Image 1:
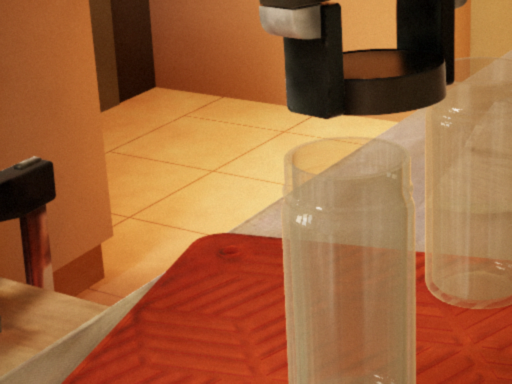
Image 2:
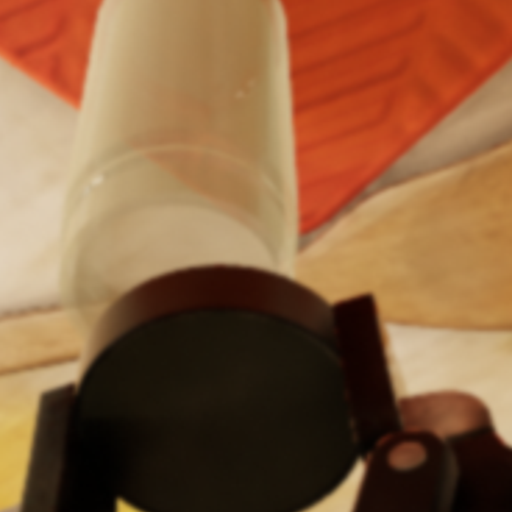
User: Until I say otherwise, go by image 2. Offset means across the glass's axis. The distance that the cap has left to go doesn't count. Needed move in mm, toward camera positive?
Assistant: 3 mm
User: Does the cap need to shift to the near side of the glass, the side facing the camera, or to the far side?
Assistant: near
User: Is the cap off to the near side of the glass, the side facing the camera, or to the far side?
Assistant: far
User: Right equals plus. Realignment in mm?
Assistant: -9 mm
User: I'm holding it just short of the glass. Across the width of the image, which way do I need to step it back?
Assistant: To the left.
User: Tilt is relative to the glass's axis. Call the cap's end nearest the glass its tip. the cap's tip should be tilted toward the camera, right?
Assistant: yes
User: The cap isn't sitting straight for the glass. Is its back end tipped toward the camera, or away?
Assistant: Toward
